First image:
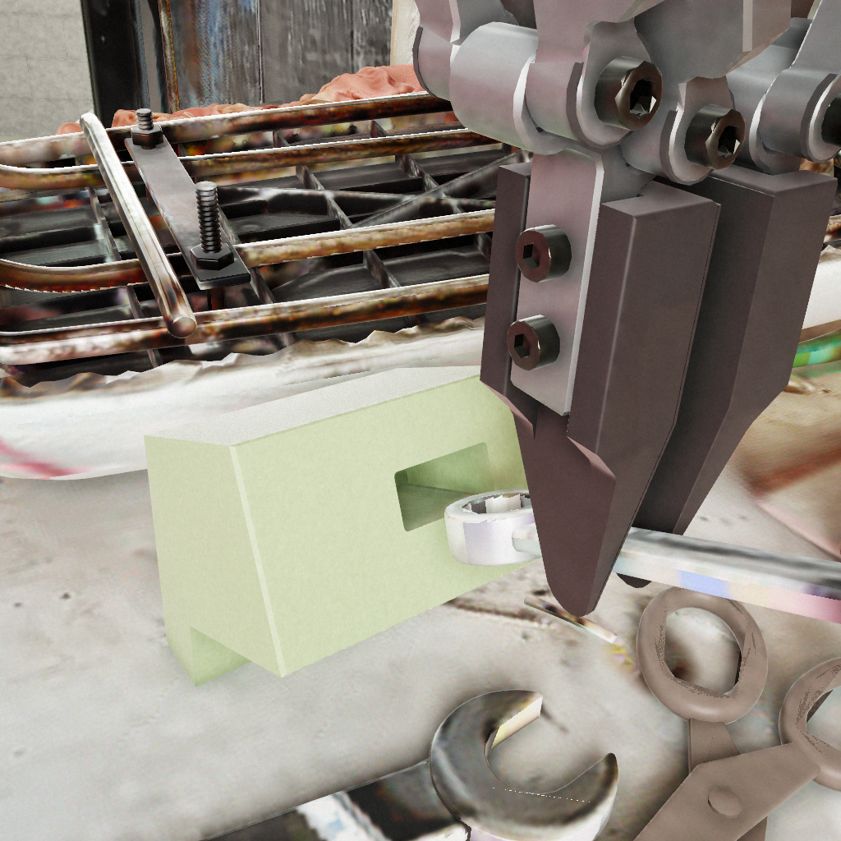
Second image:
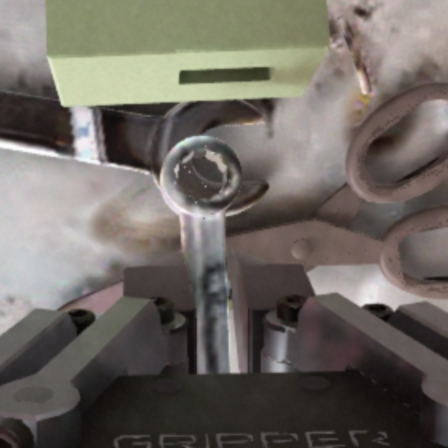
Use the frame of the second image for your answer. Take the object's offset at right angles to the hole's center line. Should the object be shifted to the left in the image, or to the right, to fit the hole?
It should be shifted to the right.
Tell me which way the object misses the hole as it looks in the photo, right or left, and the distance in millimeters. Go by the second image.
Left, 7.0 millimeters
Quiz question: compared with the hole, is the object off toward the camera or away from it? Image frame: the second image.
Away from it
